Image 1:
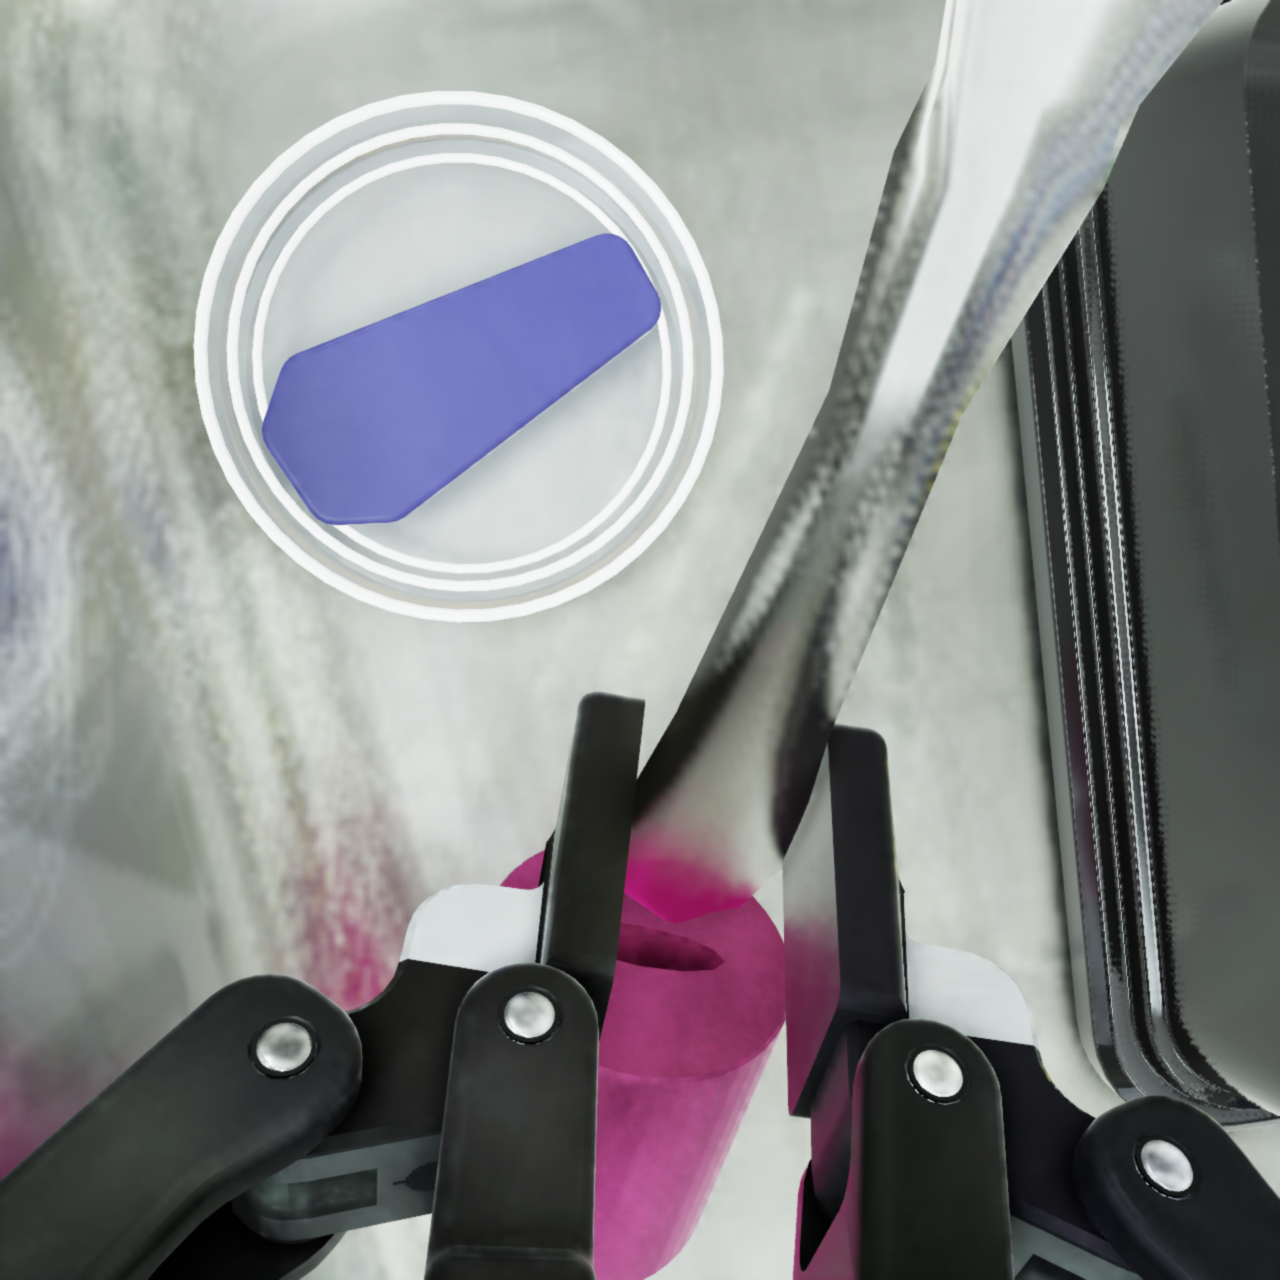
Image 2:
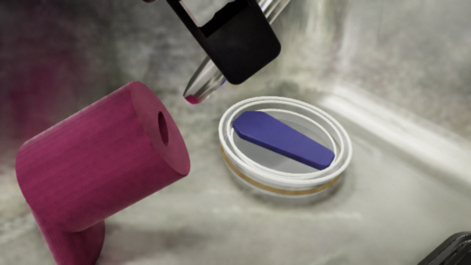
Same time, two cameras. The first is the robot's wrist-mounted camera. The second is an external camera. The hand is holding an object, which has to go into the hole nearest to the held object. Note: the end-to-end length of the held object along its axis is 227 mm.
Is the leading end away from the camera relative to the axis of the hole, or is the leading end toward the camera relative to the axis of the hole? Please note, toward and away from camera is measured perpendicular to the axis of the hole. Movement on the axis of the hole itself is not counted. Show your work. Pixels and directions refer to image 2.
Image 2: leading end at (188, 99), hole at (163, 127)
Image 1: leading end at (674, 901), hole at (641, 945)
Let g be the gap along the axis, d the offset away from image 2's camera, and s the offset downward in image 2
s ≈ -5.2 mm
In image 2 it looks 14.4 mm out along the axis: 0.96 g + 0.28 d + 0.01 s = 14.4
In image 1 it looks 2.4 mm across the axis (right is positive): -0.93 d + 0.36 s = 2.4
Solving: g = 16.4 mm, d = -4.6 mm
Final answer: Toward
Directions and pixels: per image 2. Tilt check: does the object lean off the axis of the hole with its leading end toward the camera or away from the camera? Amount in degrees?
10° away
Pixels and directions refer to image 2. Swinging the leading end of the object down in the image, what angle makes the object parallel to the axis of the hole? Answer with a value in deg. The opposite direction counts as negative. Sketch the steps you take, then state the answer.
Leading end at (188, 99)
30 mm back along its center line: (238, 41)
If it were straight, that would be at (254, 62)
The difference has a component of 25.8 px up in the image
At about 2.66 px/mm, that's 25.8 / 2.66 = 9.7 mm
Its rear end leans asin(9.7 / 30) = 19° that way, so its leading end points down in the image
Final answer: -19
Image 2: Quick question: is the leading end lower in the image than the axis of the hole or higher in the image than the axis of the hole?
Higher
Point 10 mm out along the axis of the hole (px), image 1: (656, 896)
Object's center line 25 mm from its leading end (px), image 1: (712, 816)
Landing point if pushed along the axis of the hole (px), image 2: (154, 118)
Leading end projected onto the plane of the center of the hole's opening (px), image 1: (647, 983)
